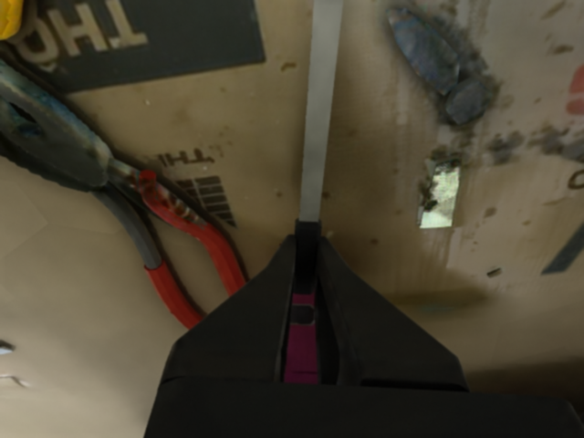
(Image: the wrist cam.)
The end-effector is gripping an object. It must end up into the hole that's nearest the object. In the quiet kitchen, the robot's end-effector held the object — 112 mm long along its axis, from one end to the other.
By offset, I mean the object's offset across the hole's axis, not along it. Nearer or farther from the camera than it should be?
nearer
